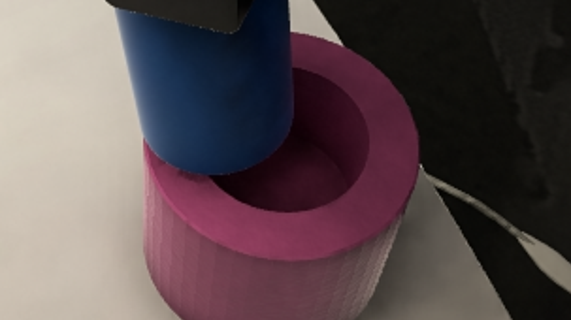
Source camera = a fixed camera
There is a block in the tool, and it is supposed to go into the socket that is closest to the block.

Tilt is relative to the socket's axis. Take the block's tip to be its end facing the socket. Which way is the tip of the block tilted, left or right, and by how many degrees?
Right, 8 degrees
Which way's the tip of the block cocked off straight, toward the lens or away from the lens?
Toward
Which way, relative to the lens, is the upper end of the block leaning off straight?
Away from the lens
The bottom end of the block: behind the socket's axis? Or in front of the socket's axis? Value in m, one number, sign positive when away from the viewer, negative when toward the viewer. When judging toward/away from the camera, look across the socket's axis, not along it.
+0.0005
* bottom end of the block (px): (216, 114)
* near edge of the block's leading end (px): (205, 178)
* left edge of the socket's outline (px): (193, 123)
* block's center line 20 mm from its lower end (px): (208, 45)
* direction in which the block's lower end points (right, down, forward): [0.15, 0.63, 0.77]
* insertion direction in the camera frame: [0.02, 0.58, 0.81]
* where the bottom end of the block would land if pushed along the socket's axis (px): (215, 124)
